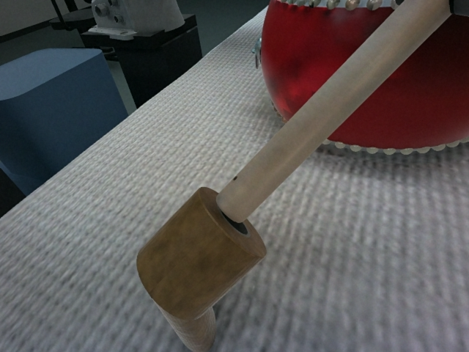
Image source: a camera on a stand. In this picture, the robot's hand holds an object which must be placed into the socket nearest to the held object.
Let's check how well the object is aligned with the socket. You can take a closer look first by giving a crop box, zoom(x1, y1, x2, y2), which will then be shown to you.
zoom(180, 100, 340, 260)
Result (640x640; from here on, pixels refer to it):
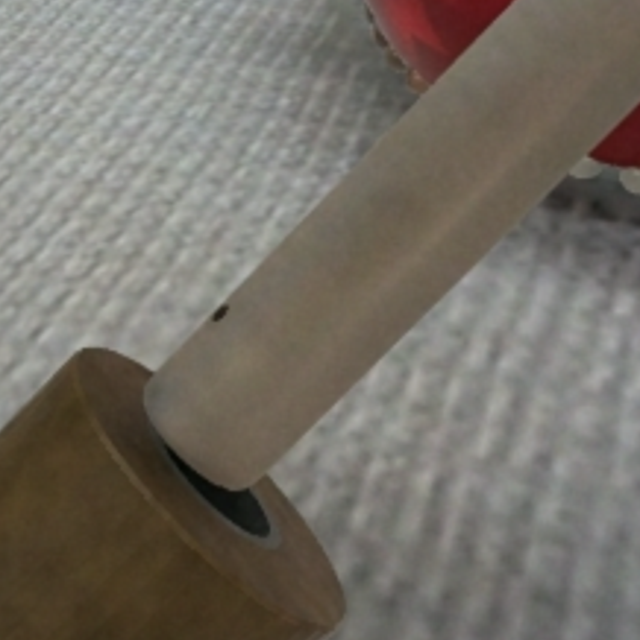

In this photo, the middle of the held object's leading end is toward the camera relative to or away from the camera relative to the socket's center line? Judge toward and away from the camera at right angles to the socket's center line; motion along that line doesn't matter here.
toward

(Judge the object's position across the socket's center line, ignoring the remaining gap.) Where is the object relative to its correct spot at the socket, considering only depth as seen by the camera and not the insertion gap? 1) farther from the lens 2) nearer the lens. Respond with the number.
2

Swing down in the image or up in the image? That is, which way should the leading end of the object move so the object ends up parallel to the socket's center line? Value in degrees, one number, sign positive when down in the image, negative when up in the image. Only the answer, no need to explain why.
-0.6

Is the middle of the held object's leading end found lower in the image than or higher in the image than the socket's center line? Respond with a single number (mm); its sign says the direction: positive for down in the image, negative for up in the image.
-4.5

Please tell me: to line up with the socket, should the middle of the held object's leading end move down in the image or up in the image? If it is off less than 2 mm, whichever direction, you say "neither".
down

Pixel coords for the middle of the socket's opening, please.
[214, 477]

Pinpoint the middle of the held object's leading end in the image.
[187, 445]

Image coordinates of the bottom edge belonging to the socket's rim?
[269, 534]

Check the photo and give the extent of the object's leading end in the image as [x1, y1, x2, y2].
[134, 394, 238, 498]

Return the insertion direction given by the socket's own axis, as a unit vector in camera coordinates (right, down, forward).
[-0.69, 0.70, 0.15]

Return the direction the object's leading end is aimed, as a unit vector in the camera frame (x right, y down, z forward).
[-0.69, 0.71, 0.15]

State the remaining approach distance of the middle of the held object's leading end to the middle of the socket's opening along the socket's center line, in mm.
2.2 mm

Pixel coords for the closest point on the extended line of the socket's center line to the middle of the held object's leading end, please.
[228, 464]

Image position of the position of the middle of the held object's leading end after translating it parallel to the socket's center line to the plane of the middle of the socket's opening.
[172, 459]
